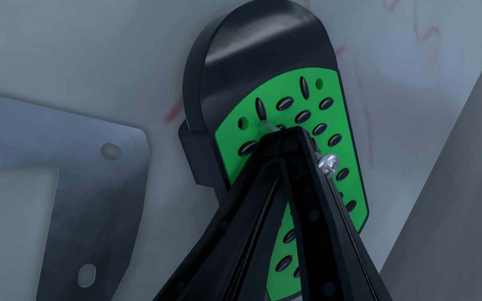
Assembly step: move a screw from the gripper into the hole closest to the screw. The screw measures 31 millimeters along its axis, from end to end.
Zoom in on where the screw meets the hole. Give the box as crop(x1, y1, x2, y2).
crop(220, 60, 320, 160)
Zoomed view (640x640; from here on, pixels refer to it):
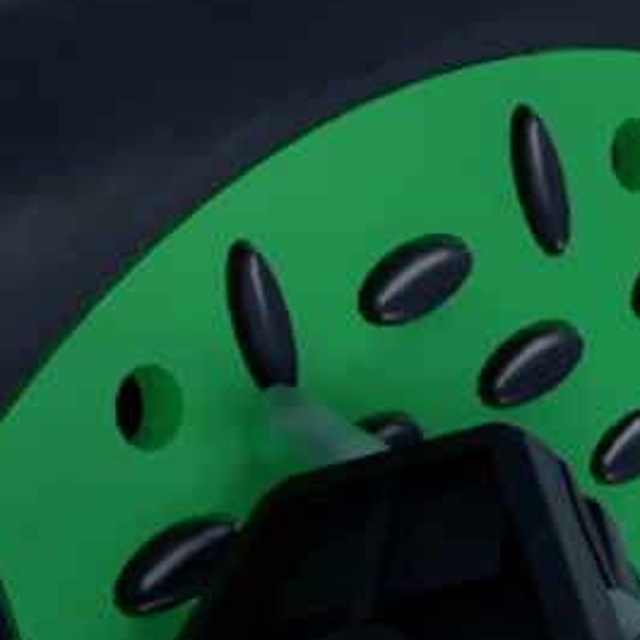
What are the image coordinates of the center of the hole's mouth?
[149, 408]
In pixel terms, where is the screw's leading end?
[272, 420]
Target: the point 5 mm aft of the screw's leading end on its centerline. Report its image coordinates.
[331, 458]
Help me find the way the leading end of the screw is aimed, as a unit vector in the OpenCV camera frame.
[-0.53, -0.42, 0.74]
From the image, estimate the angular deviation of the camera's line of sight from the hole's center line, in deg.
38°
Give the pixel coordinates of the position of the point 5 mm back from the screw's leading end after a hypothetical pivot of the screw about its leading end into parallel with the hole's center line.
[340, 422]
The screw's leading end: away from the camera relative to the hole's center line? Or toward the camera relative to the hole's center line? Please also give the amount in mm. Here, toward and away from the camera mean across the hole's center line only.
away, 5.7 mm
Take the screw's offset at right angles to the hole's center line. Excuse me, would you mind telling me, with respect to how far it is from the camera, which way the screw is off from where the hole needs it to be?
Too far from the camera
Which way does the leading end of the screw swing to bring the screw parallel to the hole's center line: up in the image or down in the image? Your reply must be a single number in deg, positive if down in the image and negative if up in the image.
+20
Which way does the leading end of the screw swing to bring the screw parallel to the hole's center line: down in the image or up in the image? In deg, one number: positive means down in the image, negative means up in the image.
+20
